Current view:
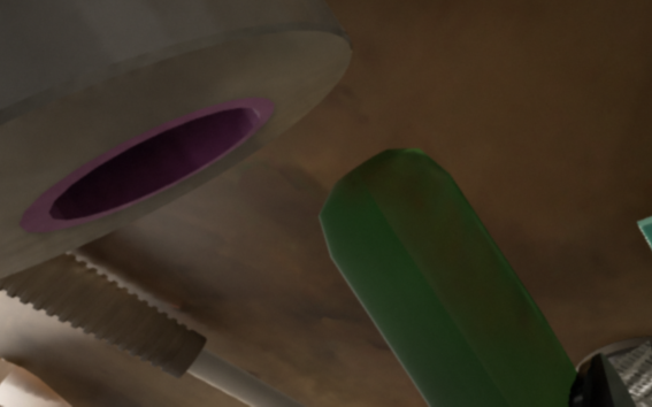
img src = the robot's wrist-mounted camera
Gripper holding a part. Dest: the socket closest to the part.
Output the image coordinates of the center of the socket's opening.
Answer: (171, 161)

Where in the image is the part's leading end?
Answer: (361, 166)

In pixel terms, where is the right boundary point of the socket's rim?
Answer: (260, 111)

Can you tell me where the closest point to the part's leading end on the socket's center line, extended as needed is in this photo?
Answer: (234, 253)

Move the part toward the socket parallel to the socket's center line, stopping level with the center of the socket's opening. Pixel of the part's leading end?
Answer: (314, 97)

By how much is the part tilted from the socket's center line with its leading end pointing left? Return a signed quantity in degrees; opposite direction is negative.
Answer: -2

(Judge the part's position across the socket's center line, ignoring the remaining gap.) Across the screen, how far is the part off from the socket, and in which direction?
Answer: 22.1 mm to the right

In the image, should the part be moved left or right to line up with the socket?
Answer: Left

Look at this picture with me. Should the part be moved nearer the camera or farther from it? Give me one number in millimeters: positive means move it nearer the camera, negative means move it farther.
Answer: +10.0 mm

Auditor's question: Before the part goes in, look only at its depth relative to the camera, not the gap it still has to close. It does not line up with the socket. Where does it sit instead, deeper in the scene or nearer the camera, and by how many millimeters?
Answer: Deeper in the scene, 10.0 mm

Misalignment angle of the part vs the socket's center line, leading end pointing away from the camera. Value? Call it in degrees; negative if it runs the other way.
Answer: 4

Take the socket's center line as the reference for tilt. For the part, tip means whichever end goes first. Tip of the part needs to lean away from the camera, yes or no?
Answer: No

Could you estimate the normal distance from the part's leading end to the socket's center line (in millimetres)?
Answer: 24.2 mm
